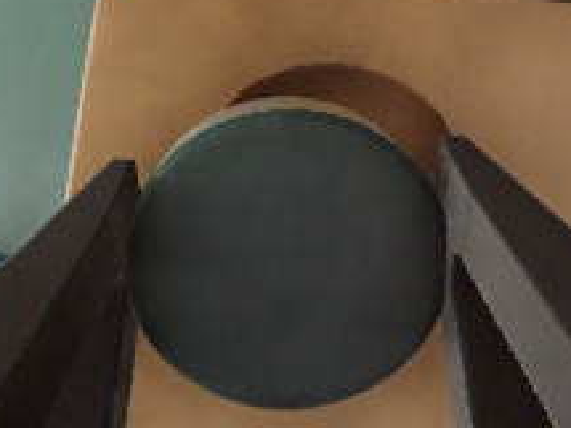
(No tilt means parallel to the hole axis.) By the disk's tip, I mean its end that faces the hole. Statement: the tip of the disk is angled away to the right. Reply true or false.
false
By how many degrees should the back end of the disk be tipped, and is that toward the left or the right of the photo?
5°, toward the left.
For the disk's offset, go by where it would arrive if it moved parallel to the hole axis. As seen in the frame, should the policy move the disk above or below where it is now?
Above
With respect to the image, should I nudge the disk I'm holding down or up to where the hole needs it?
up
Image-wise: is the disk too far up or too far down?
Too far down
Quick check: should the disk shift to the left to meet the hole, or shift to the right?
It should shift to the right.
